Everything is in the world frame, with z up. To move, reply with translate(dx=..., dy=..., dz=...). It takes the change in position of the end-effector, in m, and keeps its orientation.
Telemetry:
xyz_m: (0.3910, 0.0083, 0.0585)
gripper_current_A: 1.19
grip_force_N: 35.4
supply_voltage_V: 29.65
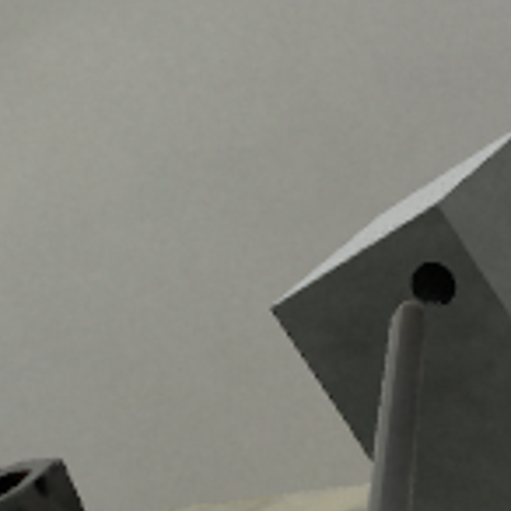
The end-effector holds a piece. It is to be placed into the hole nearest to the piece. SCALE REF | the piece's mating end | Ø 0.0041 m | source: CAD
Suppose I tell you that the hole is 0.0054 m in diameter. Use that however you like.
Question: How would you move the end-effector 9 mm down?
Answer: translate(dx=0.0000, dy=0.0000, dz=-0.0090)
